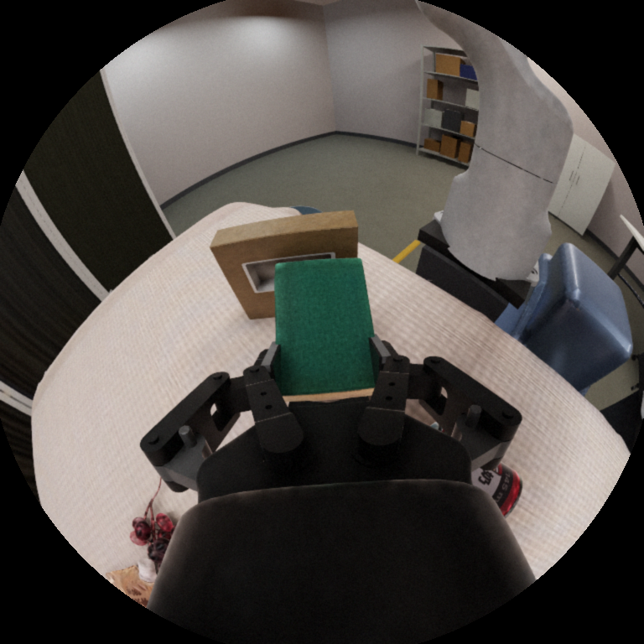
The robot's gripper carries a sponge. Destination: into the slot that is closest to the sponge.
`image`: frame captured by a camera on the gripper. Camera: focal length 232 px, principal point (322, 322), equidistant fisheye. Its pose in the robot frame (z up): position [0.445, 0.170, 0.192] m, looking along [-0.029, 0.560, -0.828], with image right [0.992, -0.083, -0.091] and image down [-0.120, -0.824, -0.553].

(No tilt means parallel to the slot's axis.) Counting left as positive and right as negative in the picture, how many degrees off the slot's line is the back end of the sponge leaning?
-2°

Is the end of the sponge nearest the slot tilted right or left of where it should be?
left

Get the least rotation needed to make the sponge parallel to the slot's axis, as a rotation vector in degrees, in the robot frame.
[-10, 0, -1]

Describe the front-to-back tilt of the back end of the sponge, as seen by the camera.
Leaning away from the camera

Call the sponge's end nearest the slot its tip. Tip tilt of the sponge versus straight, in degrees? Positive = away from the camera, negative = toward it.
-9°

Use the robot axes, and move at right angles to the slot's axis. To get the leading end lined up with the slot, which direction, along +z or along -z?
-z

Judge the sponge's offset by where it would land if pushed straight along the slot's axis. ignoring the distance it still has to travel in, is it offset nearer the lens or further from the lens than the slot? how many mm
nearer the lens, 7.6 mm

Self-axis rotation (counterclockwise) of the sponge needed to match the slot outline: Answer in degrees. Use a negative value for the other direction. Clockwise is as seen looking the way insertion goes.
3

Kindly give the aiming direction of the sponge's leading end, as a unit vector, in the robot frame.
[0.03, 0.99, 0.17]

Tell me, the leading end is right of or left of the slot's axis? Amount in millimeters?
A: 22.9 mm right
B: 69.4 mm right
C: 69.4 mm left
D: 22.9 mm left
A

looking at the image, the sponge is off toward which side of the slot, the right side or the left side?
the right side
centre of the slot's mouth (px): (290, 273)
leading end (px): (318, 270)
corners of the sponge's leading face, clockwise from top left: (275, 262), (360, 256), (356, 278), (282, 284)
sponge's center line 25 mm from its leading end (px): (320, 296)
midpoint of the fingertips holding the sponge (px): (325, 353)
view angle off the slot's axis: 44 degrees
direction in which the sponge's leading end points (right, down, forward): [-0.07, -0.91, 0.41]
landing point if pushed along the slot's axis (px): (318, 267)
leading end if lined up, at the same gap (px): (290, 276)
